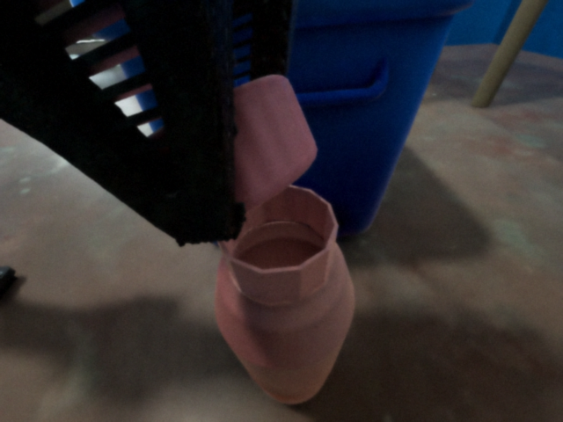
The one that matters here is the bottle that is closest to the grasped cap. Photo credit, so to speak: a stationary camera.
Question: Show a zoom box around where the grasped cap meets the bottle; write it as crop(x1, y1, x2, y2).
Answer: crop(90, 50, 400, 360)
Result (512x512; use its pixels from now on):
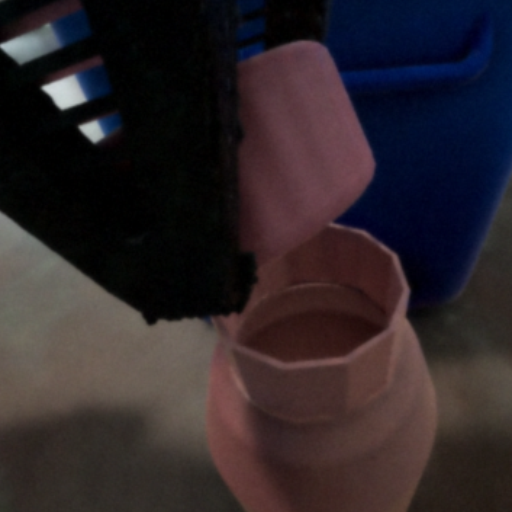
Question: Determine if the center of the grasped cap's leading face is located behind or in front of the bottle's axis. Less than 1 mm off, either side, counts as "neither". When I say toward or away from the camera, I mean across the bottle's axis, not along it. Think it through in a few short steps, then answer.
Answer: Leading end at [262, 227], bottle at [307, 281]
Gap along the axis ≈ 15.8 mm
Pushed straight on, it lands at [273, 279]
Its miss has a component of 7.0 px away from the viewer
Scale that way ≈ 2.93 px/mm
Offset = 7.0 / 2.93 = 2.4 mm
Answer: Behind
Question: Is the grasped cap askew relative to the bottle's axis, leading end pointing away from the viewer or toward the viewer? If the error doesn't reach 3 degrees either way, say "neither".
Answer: Toward
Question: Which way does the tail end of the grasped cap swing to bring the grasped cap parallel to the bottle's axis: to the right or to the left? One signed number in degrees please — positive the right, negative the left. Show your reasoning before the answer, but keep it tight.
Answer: Leading end at [262, 227]
10 mm back along its center line: [238, 185]
If it were straight, that would be at [254, 186]
The difference has a component of 17.4 px to the left
At about 5.06 px/mm, that's 17.4 / 5.06 = 3.4 mm
Its tail end leans asin(3.4 / 10) = 20° that way, so its leading end points to the right
Answer: 20
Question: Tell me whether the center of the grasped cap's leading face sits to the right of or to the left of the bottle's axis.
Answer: Left
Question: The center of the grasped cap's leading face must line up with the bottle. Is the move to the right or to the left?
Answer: Right
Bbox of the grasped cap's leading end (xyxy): [151, 168, 376, 305]
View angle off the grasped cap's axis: 78 degrees
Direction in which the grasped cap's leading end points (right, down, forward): [0.45, 0.82, 0.37]
